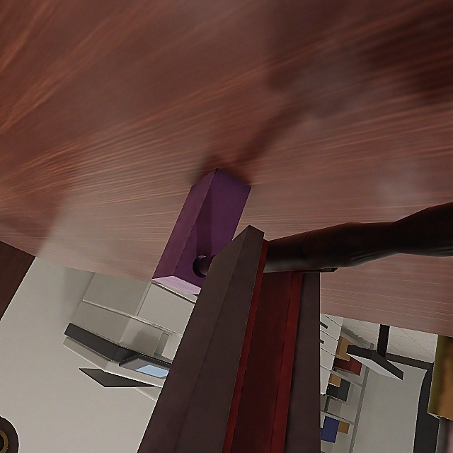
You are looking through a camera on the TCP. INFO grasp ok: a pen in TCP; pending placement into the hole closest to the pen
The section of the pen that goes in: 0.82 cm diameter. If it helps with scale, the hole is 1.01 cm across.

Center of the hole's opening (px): [202, 266]
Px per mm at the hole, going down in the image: 2.2
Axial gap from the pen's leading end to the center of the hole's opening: 0.0035 m
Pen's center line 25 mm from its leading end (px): [224, 263]
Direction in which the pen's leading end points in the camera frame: [-0.34, 0.15, 0.93]
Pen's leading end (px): [206, 265]
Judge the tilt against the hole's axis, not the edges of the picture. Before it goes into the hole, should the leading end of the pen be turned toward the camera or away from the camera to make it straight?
toward
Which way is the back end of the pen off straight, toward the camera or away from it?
Toward the camera, by 6°.
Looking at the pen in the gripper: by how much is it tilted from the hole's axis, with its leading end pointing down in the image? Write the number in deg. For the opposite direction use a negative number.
-1
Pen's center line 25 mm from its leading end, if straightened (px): [231, 261]
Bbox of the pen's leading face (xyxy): [197, 256, 214, 275]
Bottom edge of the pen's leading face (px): [207, 274]
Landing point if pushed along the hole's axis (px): [203, 266]
